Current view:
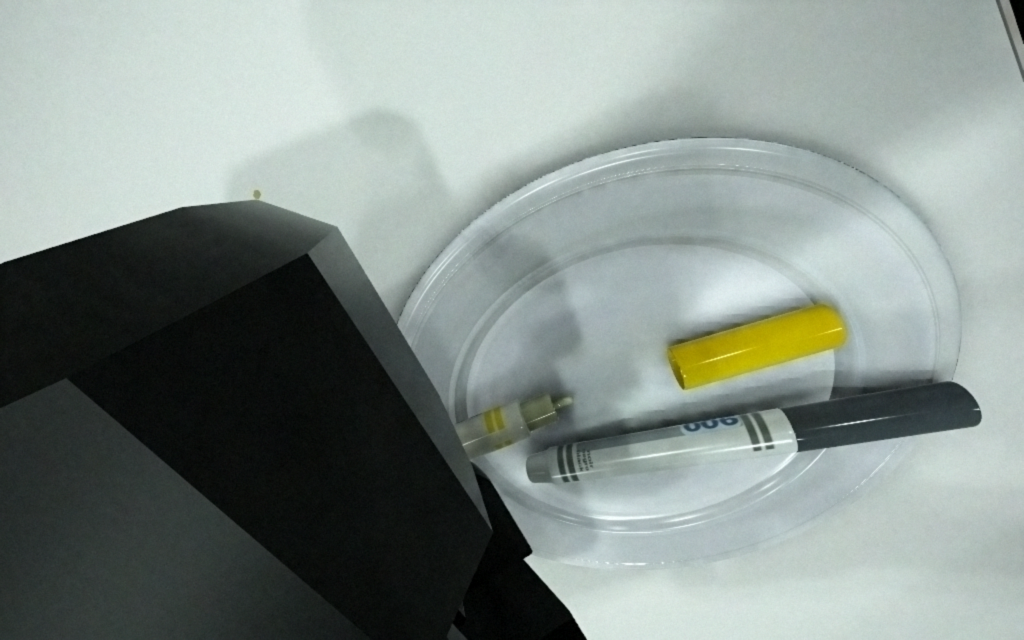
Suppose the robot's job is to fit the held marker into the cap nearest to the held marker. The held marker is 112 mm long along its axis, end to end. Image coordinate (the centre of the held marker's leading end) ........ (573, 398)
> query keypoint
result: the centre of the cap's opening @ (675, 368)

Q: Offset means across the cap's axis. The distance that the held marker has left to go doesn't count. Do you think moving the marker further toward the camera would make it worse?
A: No
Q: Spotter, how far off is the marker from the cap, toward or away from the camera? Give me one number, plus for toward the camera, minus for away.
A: -7.9 mm
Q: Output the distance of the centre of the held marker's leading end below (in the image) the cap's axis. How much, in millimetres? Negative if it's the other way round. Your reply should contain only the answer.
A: 0.0
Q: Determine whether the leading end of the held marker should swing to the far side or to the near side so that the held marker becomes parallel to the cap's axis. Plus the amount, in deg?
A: Near side, 7°
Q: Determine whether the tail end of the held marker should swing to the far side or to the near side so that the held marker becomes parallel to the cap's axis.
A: Far side
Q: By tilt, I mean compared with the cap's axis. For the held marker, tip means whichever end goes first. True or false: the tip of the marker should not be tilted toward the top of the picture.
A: True
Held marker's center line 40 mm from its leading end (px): (472, 437)
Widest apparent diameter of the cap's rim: 44 px
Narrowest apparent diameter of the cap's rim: 7 px
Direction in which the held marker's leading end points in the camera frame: [0.92, -0.38, -0.05]
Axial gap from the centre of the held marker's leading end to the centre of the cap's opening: 35.4 mm
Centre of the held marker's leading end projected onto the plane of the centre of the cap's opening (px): (672, 369)
